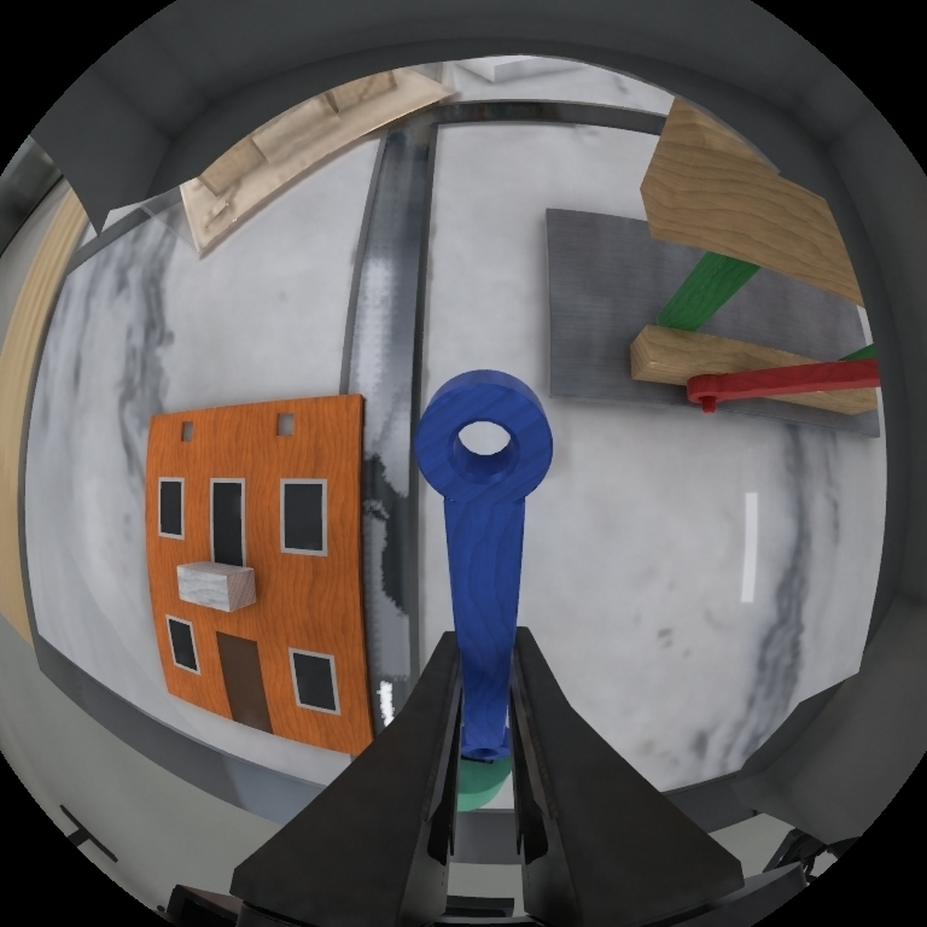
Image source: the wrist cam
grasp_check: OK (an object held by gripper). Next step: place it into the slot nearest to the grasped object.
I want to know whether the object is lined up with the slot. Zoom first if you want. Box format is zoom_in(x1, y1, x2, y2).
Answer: zoom_in(410, 630, 590, 810)
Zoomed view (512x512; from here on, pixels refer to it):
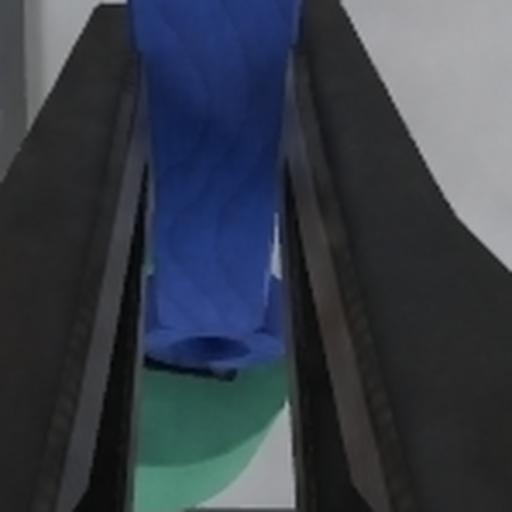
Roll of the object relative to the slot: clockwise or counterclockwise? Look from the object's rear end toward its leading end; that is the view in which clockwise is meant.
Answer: counterclockwise
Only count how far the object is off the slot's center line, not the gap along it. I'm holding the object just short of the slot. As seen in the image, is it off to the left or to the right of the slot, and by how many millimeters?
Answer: To the right, 8.2 mm
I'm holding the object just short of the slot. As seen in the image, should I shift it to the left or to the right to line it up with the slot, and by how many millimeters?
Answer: To the left, 8.2 mm
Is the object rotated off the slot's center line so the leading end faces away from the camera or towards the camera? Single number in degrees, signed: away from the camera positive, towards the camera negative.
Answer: 5
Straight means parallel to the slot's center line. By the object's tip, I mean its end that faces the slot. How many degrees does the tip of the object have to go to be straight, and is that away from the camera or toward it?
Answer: 5°, toward the camera
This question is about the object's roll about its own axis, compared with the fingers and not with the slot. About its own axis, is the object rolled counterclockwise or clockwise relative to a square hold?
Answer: clockwise
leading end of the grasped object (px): (212, 341)
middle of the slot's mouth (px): (157, 337)
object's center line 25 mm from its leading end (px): (213, 285)
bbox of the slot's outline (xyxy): [78, 295, 234, 377]
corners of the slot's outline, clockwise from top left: (91, 295), (234, 318), (226, 377), (78, 353)
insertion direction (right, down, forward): [-0.09, 0.91, 0.40]
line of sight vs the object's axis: 19 deg
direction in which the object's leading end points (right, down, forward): [0.04, 0.89, 0.46]
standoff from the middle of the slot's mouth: 0.30 cm
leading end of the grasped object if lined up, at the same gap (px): (159, 330)
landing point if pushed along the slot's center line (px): (209, 348)
